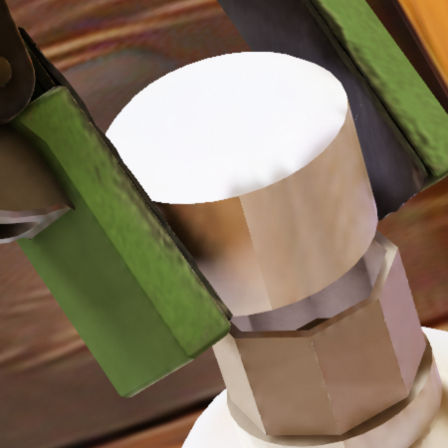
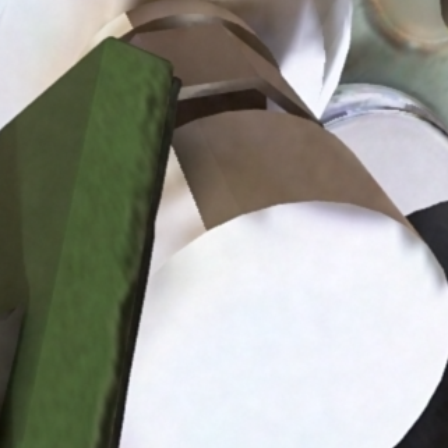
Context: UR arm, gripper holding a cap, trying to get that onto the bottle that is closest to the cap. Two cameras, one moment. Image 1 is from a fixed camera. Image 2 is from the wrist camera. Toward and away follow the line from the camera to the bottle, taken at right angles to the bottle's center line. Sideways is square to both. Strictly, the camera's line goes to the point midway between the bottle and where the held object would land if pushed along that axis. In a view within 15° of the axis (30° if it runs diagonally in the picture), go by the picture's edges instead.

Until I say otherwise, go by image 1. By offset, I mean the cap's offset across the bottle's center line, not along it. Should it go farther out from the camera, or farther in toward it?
Farther in toward the camera, 2 mm.
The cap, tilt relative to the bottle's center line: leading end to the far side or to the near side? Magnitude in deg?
near side, 1 deg
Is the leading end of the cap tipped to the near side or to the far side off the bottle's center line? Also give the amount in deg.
near side, 1 deg
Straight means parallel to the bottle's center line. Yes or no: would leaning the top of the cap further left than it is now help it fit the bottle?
yes
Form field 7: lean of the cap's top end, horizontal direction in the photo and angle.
Right, 2°
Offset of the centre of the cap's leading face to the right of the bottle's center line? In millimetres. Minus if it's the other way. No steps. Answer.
-4
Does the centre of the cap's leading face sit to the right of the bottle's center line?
no
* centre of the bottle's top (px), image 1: x=297, y=274
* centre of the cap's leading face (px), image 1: x=256, y=240
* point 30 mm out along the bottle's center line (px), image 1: x=240, y=94
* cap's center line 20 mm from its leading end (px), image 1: x=220, y=117
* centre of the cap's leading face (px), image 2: x=235, y=247
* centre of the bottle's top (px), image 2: x=216, y=186
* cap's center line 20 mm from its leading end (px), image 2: x=291, y=375
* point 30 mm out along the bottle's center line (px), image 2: x=311, y=368
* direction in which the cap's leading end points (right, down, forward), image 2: [-0.26, -0.32, 0.91]
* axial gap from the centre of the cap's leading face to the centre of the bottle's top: 6 mm
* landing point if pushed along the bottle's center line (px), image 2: x=219, y=217
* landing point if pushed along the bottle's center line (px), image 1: x=268, y=276
